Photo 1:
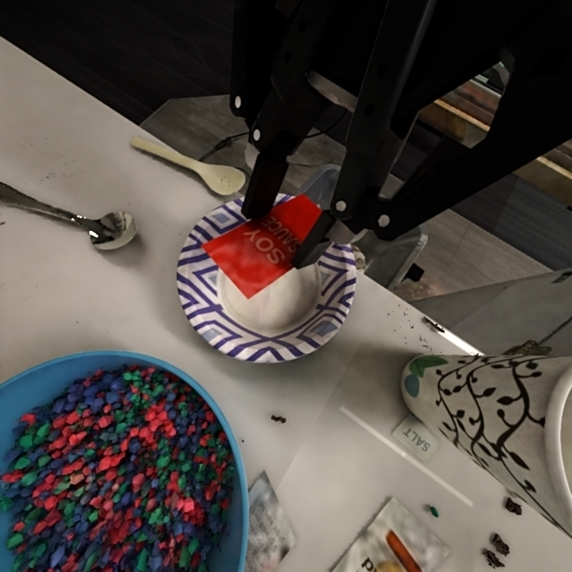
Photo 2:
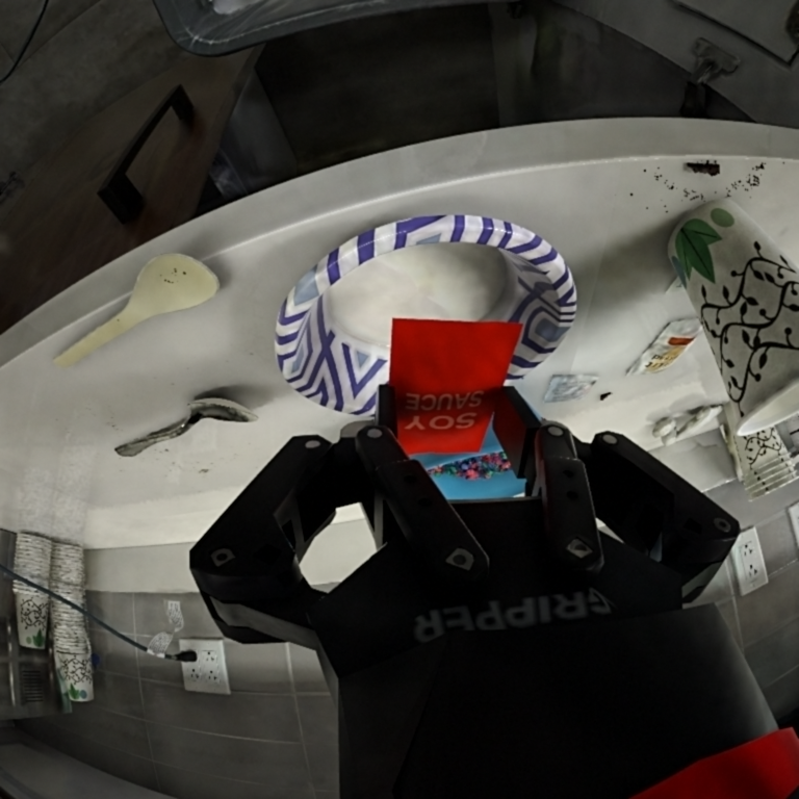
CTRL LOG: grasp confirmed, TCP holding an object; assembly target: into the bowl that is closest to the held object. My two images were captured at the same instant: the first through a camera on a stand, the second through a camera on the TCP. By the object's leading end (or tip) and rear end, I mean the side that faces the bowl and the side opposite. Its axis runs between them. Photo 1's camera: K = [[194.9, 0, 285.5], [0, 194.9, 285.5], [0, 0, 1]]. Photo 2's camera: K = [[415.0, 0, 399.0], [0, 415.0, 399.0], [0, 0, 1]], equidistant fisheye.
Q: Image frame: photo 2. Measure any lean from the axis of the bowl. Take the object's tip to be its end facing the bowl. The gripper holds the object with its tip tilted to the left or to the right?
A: The tip is tilted to the right.
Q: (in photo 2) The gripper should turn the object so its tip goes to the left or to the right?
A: So the tip goes to the left.
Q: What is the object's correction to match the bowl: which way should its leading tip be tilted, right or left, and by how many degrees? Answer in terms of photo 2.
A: Left, 4 degrees
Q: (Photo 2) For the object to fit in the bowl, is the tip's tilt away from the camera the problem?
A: Yes
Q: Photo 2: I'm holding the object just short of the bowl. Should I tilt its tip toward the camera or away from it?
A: Toward the camera.
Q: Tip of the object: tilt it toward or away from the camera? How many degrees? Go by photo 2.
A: Toward, 12°
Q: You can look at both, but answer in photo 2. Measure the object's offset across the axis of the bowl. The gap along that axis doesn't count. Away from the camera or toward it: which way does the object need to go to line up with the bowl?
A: away
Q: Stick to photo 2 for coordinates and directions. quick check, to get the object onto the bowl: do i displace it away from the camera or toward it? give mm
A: away from the camera, 11.7 mm
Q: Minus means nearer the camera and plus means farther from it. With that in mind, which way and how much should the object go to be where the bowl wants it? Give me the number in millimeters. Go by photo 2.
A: +11.7 mm
